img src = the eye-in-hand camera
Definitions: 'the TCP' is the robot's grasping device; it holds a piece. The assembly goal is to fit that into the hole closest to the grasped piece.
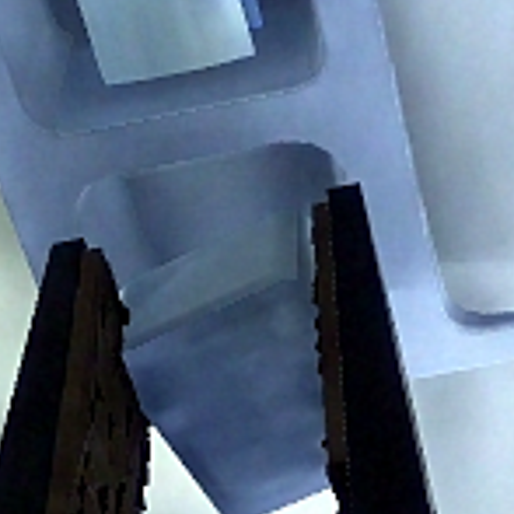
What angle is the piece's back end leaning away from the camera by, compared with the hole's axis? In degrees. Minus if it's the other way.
-3
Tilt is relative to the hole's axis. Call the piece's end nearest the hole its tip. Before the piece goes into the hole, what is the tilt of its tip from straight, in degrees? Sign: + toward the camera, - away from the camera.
-3°
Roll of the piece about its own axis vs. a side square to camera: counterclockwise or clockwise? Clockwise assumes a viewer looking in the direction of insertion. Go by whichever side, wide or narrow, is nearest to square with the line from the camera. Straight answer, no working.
Counterclockwise
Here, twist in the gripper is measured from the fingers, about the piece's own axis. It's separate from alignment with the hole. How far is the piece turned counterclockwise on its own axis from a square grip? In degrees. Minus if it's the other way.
16
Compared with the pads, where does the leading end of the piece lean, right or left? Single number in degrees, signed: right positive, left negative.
0
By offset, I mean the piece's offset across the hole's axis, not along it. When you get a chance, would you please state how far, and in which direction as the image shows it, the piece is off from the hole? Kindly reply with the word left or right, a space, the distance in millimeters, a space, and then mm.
right 5 mm
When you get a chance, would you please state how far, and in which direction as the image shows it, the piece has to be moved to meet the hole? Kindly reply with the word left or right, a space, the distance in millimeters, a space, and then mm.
left 5 mm
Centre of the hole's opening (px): [227, 267]
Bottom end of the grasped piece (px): [264, 328]
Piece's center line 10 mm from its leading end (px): [263, 373]
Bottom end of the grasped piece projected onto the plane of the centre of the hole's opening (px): [264, 267]
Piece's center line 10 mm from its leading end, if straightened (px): [265, 377]
